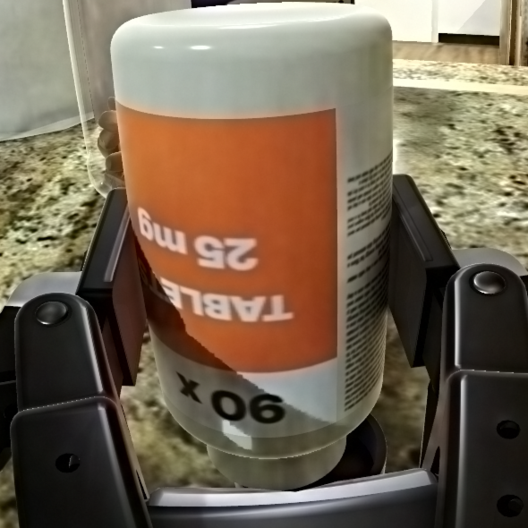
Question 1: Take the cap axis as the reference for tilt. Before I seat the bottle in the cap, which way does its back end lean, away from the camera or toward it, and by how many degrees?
Away from the camera, by 5.4 degrees.
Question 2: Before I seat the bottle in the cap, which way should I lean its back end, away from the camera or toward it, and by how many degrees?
Toward the camera, by 5.4 degrees.
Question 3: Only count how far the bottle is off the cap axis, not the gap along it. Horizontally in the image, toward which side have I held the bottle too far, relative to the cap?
The left.
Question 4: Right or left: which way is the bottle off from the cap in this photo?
It's off to the left.
